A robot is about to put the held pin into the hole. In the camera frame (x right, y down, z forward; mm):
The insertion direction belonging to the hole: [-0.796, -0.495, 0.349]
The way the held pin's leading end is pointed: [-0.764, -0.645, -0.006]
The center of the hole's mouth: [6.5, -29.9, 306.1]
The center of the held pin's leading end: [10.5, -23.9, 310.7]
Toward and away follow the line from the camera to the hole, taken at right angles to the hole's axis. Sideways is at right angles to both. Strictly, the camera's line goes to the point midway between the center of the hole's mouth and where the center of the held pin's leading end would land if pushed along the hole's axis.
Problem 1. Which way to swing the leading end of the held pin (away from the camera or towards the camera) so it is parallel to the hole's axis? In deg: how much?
Away, 20°
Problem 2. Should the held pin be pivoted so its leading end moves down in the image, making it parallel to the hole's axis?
Yes
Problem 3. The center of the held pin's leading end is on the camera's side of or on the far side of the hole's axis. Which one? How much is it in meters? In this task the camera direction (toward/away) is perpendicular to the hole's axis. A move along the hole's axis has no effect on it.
Far side, 0.0063 m
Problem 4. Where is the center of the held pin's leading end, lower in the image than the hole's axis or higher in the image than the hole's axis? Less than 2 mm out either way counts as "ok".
Lower
